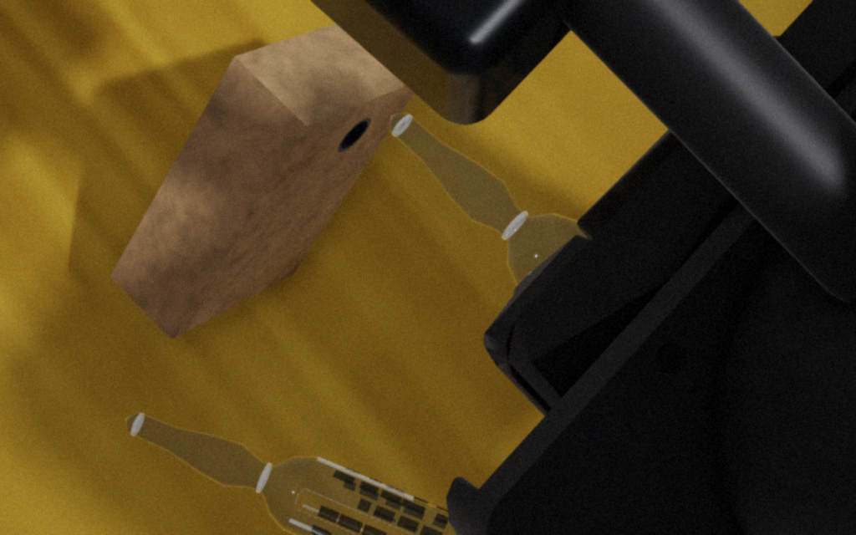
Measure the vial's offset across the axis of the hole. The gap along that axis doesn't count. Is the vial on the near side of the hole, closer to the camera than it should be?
Yes

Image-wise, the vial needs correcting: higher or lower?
Lower

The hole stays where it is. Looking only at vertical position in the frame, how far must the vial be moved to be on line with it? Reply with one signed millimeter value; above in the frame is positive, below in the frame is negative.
-8 mm

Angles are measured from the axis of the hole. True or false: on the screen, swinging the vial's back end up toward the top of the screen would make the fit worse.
True
